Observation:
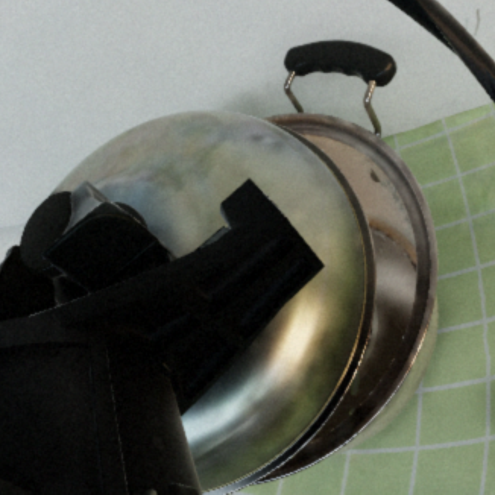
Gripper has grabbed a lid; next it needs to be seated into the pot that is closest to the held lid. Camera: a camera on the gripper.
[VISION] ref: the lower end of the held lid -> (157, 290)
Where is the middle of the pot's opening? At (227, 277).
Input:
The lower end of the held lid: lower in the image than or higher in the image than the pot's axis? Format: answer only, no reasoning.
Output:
lower
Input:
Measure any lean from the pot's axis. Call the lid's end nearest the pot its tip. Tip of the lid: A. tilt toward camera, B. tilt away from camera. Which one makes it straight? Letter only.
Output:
A
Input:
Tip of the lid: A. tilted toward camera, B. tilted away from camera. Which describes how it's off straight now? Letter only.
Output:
B
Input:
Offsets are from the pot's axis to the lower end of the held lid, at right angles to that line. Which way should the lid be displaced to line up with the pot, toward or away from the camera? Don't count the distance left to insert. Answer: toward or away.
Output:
toward
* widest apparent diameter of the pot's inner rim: 391 px
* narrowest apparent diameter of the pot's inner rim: 308 px
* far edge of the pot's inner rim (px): (126, 223)
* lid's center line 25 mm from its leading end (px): (128, 275)
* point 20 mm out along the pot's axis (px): (207, 264)
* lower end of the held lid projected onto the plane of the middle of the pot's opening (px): (194, 309)
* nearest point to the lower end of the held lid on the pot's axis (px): (194, 255)
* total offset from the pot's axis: 26.4 mm
